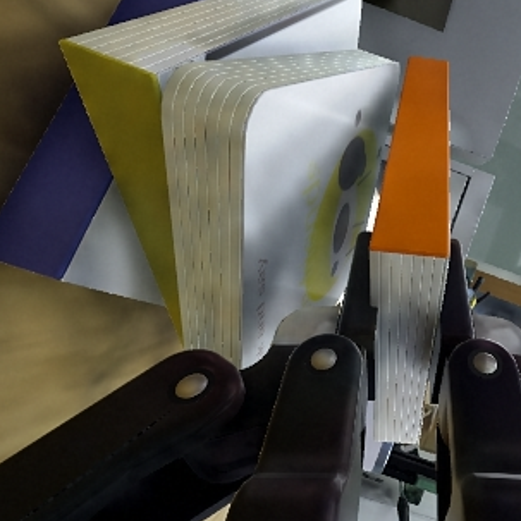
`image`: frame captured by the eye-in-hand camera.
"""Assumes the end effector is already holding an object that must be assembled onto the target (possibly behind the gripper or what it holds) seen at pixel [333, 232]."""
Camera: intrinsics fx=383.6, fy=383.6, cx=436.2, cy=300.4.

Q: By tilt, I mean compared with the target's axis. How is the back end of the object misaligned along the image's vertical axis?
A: Tilted up
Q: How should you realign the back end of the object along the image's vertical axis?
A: Tilt it down
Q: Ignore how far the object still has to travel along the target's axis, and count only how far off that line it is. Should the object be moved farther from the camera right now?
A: No
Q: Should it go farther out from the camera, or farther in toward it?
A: Farther in toward the camera, 11.9 mm.
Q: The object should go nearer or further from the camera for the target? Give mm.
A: Nearer, 11.9 mm.
